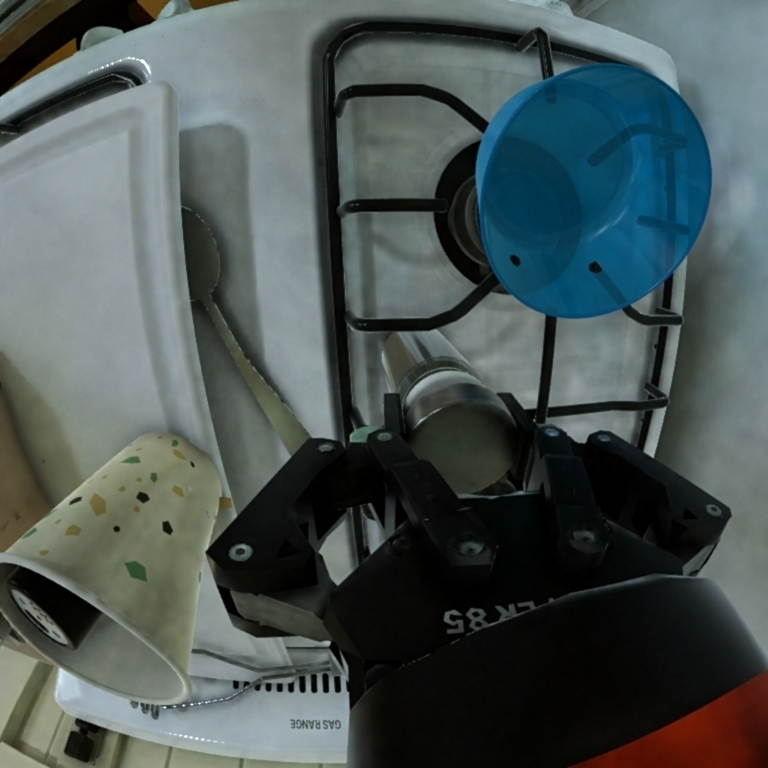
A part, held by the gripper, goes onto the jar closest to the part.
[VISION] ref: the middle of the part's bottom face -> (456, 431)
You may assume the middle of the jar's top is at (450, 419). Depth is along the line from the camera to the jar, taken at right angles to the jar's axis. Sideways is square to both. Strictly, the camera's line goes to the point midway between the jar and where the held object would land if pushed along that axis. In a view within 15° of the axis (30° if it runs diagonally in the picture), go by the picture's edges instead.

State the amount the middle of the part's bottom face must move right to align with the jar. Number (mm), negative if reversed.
0.2

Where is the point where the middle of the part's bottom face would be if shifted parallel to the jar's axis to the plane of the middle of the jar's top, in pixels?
(450, 420)

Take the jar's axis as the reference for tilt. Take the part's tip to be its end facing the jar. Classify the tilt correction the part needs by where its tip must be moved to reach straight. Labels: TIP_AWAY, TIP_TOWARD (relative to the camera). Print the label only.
TIP_AWAY

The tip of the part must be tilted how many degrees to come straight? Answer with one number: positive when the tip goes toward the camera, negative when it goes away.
-5°

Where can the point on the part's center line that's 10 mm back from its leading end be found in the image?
(461, 446)

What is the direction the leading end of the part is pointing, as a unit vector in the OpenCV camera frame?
[-0.03, -0.46, 0.89]

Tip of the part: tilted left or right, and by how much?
Right by 6°

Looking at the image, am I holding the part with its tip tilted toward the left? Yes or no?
No
